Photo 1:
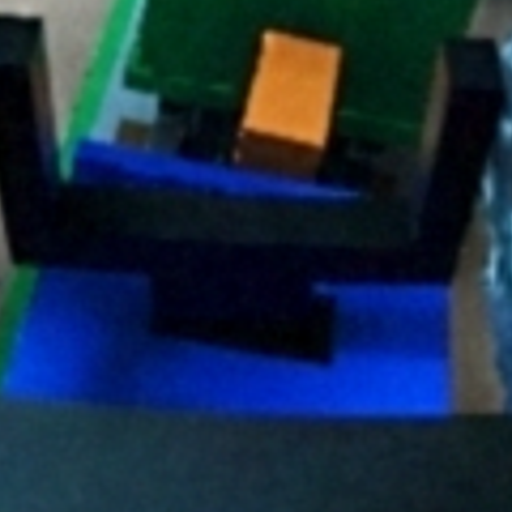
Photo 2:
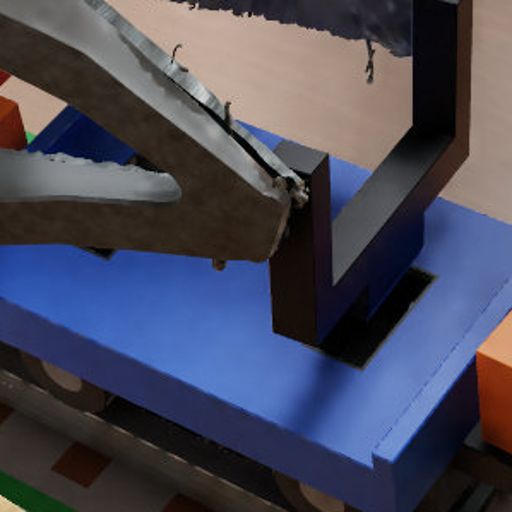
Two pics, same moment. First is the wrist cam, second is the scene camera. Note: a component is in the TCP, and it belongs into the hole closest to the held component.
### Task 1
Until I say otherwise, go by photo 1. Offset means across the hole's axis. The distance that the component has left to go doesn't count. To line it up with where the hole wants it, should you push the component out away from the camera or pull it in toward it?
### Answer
Push out
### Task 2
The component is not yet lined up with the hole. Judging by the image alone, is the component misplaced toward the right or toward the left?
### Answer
Toward the left
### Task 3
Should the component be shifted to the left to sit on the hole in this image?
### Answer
No
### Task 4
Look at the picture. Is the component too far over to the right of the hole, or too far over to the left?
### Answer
left
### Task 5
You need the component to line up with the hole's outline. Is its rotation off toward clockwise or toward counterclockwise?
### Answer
It's off toward counterclockwise.
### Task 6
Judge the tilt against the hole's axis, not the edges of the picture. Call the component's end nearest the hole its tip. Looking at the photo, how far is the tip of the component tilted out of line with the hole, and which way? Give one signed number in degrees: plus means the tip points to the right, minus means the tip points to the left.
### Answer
7°
